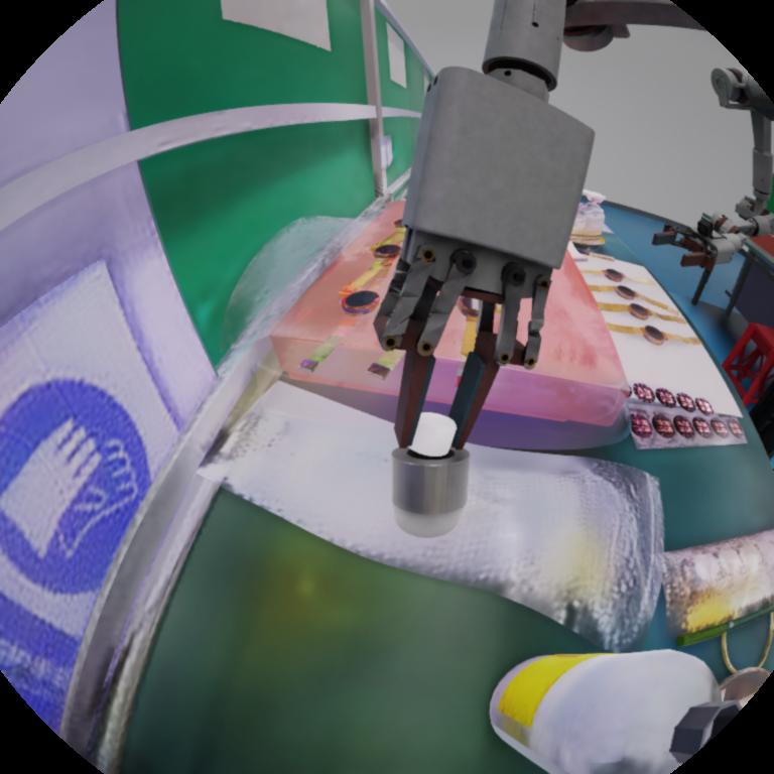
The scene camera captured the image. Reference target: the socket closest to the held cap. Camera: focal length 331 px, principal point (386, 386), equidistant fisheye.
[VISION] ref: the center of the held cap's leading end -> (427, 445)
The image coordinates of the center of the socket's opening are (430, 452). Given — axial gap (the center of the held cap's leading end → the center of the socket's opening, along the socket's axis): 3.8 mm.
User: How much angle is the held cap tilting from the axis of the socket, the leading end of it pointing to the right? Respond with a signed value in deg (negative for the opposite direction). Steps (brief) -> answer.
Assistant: Leading end at (427, 445)
10 mm back along its center line: (431, 431)
If it were straight, that would be at (428, 430)
The difference has a component of 3.0 px to the right
At about 1.58 px/mm, that's 3.0 / 1.58 = 1.9 mm
Its tail end leans asin(1.9 / 10) = 11° that way, so its leading end points to the left
Answer: -11

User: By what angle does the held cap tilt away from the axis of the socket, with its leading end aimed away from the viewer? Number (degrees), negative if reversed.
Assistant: +10

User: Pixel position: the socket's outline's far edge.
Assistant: (430, 446)

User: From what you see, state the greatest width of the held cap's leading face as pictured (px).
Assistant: 44

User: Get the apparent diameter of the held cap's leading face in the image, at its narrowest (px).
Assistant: 18

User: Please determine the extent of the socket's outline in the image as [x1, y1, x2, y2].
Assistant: [406, 446, 454, 459]

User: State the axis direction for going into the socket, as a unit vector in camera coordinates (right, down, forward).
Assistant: [0.01, 1.00, 0.09]

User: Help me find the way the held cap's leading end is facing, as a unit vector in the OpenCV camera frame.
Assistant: [-0.16, 0.95, 0.27]

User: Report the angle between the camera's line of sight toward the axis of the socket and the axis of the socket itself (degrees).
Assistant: 74

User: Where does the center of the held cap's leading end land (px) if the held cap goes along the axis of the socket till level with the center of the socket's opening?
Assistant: (427, 451)

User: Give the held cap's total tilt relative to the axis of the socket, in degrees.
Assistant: 15
